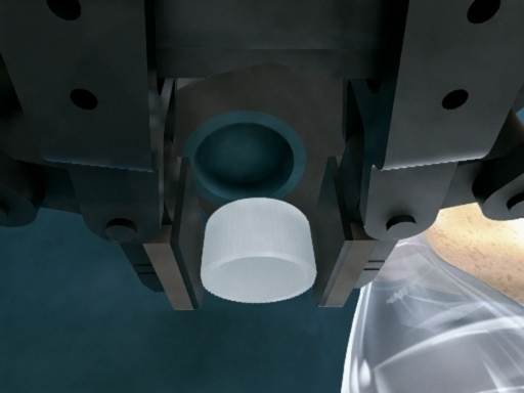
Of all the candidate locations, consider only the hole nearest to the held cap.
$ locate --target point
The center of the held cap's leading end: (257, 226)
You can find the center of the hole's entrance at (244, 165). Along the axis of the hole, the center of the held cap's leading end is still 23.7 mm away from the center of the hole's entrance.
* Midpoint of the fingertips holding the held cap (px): (258, 264)
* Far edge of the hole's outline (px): (247, 201)
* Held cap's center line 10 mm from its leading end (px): (258, 256)
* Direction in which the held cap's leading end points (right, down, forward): [-0.02, -0.78, 0.62]
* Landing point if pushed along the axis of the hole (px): (253, 175)
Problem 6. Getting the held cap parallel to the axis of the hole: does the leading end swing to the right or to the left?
Left
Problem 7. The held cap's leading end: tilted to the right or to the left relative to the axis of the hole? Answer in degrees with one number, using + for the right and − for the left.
3
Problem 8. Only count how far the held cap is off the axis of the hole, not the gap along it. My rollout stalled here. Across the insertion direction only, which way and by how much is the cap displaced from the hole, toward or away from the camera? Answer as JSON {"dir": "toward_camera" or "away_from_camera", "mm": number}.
{"dir": "away_from_camera", "mm": 4.6}
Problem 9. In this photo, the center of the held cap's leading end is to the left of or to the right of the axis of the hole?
Right
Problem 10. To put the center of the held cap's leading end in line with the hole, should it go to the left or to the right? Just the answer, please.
Left
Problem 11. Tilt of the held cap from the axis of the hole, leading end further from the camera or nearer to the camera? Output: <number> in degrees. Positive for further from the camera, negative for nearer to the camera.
-8
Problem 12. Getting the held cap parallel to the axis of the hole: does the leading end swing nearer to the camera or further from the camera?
Further
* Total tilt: 8°
